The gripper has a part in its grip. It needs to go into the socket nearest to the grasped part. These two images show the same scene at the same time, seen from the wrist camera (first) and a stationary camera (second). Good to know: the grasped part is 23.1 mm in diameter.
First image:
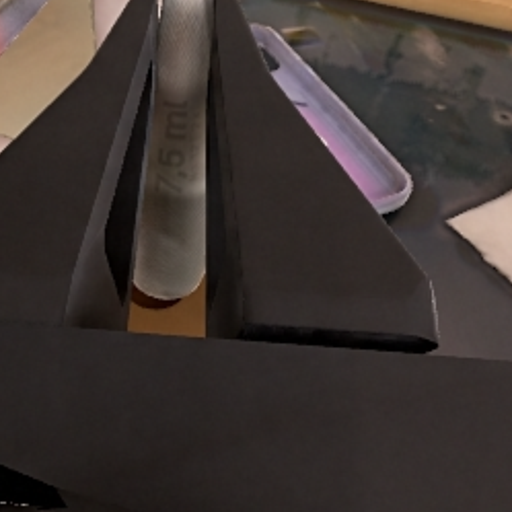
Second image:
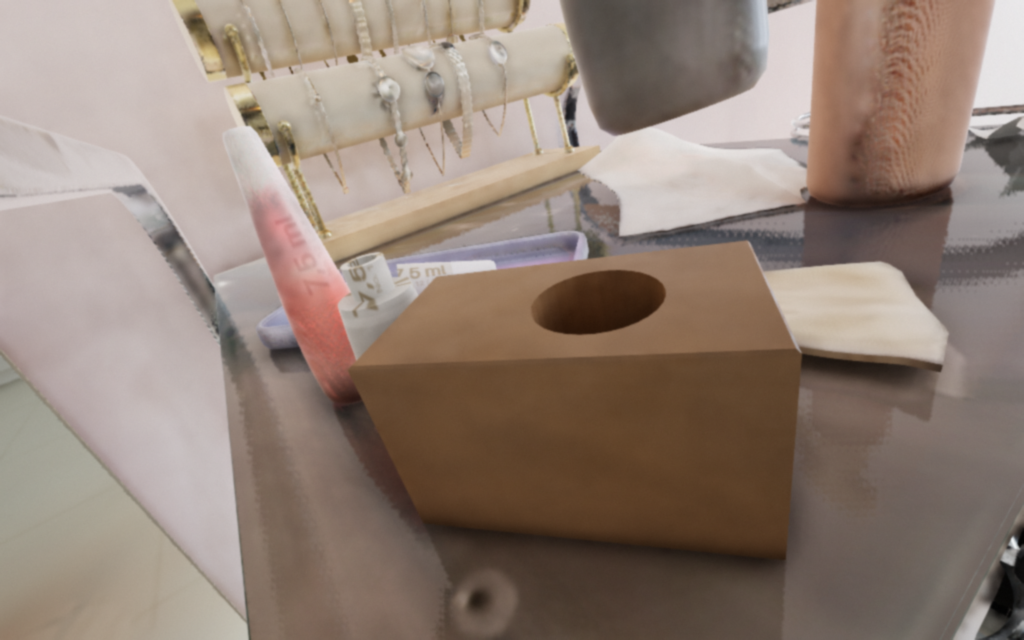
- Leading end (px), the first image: x=166, y=274
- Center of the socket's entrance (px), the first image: x=155, y=279
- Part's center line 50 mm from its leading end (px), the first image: x=176, y=135
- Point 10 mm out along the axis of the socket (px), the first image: x=155, y=263
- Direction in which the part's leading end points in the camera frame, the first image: [-0.01, 0.72, 0.70]
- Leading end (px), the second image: x=679, y=112
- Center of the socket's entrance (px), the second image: x=595, y=298
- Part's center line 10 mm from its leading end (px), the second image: x=663, y=30
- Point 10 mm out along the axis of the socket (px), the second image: x=587, y=247
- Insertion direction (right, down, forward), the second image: [0.23, 0.86, 0.46]
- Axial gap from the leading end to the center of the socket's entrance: 28.4 mm
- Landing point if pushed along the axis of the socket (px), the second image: x=689, y=297
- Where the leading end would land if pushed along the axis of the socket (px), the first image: x=163, y=319

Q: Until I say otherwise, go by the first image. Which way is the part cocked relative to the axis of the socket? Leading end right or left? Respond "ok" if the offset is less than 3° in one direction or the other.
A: ok

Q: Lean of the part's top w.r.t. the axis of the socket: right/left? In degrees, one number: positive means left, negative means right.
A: -0.6

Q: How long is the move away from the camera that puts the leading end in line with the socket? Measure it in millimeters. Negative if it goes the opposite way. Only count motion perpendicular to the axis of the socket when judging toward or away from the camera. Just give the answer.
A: 15.6

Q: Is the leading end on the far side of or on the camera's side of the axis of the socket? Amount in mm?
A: Camera's side, 15.6 mm

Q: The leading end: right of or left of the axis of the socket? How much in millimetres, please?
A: Right, 3.5 mm

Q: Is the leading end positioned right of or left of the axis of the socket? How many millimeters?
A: Right, 3.5 mm

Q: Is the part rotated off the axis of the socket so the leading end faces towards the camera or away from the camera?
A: Towards

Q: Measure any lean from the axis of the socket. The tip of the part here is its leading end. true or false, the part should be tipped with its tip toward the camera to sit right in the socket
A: false
